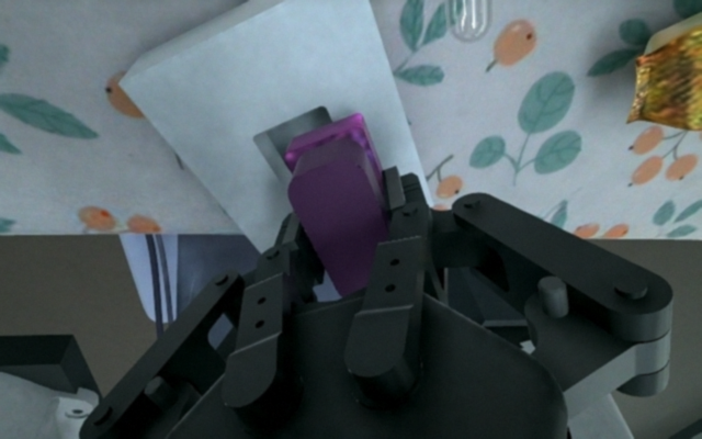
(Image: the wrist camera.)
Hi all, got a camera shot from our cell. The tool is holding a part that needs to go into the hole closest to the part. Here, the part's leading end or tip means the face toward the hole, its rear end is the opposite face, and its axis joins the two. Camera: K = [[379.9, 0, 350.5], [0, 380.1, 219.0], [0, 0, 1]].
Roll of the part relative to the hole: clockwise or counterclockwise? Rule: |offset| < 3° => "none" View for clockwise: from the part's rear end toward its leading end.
none
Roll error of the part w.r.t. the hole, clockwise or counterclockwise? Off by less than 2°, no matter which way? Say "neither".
neither
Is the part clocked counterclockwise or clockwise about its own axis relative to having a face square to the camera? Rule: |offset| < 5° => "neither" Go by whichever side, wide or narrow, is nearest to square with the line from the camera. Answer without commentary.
Counterclockwise
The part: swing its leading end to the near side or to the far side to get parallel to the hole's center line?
Near side
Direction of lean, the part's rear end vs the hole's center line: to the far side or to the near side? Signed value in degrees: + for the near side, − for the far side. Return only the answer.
+11.6
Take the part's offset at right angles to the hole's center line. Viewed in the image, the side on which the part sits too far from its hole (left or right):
Right
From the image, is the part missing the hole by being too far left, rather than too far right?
No
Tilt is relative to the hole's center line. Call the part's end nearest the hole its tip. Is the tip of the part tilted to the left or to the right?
The tip is tilted to the right.
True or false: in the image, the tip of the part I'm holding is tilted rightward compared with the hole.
True
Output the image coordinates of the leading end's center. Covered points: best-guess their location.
[352, 189]
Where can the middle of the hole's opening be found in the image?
[319, 178]
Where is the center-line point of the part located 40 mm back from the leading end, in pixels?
[350, 238]
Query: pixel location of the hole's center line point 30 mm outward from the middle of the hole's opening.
[325, 218]
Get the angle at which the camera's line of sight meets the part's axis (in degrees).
26.0°
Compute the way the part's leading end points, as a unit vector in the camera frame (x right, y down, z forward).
[0.02, -0.51, 0.86]
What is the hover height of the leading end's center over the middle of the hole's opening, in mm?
14.5 mm
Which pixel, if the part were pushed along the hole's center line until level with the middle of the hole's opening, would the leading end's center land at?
[347, 172]
